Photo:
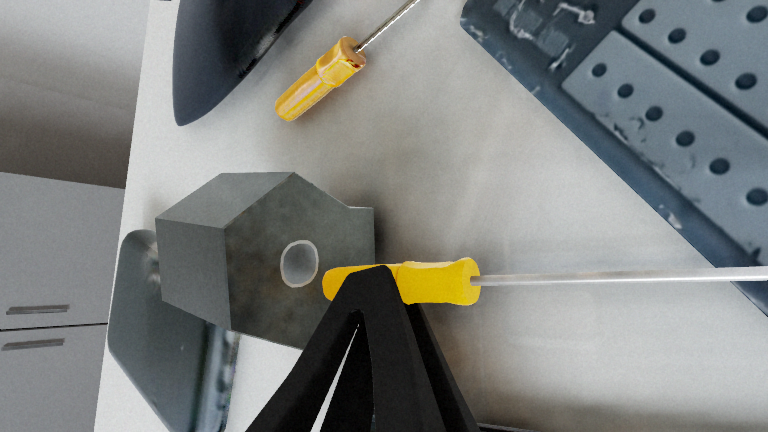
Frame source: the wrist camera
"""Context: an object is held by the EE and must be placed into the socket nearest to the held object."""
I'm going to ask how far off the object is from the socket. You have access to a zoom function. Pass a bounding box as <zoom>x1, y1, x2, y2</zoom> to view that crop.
<zoom>240, 160, 440, 360</zoom>
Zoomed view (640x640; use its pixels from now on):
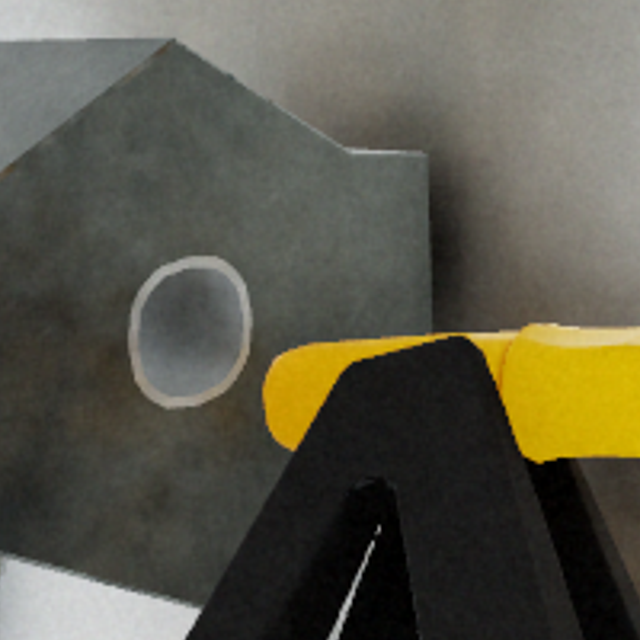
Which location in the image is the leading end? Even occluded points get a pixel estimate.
(289, 398)
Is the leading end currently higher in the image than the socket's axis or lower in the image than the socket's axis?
lower
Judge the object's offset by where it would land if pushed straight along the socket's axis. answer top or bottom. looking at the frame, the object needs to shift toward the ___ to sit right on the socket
top
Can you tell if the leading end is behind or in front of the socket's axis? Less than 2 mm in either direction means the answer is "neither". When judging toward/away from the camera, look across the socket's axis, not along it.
behind
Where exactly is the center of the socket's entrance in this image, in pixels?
(192, 331)
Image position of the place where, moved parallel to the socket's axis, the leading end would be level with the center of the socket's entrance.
(248, 388)
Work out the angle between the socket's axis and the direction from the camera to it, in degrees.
38°
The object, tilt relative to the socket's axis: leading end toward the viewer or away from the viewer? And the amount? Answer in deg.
toward, 5°
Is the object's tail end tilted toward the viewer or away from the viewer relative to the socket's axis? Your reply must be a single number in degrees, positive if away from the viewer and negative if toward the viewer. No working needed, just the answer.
5
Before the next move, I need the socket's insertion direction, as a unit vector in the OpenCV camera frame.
[-0.74, -0.06, 0.67]
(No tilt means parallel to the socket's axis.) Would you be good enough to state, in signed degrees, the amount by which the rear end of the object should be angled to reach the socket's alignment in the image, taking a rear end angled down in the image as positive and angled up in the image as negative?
+11°
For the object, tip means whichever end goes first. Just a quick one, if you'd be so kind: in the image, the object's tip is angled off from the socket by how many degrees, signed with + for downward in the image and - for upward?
+11°
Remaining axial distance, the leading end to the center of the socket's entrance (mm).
6.7 mm
